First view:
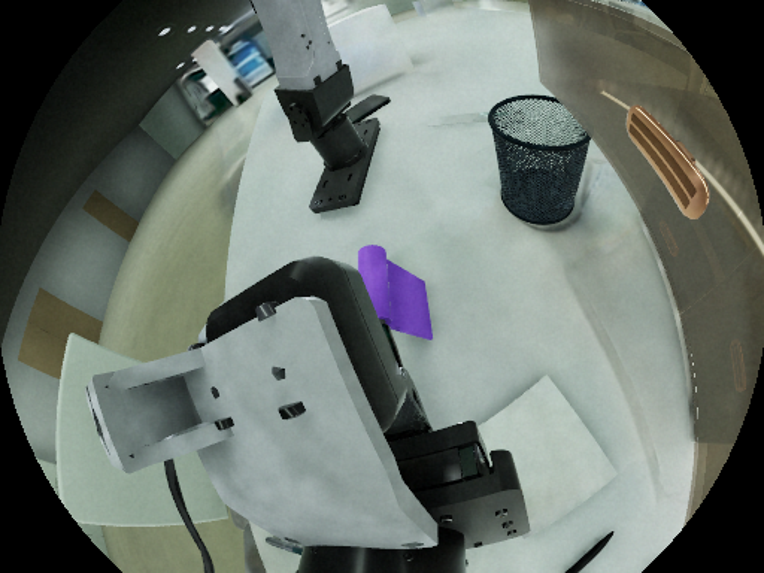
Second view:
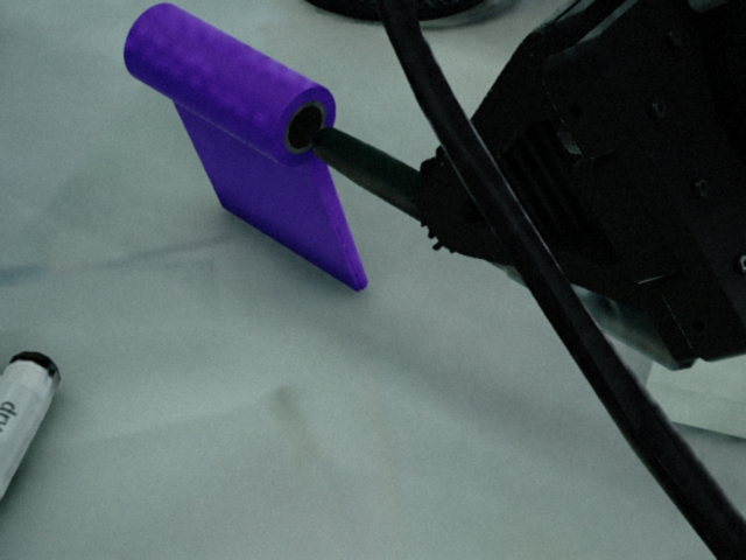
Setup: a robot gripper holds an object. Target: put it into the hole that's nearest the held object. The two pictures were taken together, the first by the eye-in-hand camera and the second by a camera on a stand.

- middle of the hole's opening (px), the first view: (375, 322)
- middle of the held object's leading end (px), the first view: (382, 324)
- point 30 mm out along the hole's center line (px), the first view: (377, 368)
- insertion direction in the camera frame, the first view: [-0.06, -0.88, 0.48]
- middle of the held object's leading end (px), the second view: (316, 137)
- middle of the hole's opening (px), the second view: (305, 127)
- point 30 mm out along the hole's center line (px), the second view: (396, 179)
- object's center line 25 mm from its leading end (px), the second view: (401, 185)
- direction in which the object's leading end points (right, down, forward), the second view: [-0.82, -0.48, 0.32]
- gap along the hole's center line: 1 mm
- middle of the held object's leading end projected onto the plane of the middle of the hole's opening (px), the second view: (314, 136)
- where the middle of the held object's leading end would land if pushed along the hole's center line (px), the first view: (382, 323)
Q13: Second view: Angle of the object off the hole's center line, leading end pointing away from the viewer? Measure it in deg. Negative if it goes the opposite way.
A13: -14
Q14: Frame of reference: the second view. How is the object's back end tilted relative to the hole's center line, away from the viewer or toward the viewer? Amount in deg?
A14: 14° away
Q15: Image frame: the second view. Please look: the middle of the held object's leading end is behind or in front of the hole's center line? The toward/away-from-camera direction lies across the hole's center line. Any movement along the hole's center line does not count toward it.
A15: behind
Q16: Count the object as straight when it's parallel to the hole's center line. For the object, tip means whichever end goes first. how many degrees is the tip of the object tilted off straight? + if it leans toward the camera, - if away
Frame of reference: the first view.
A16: +5°
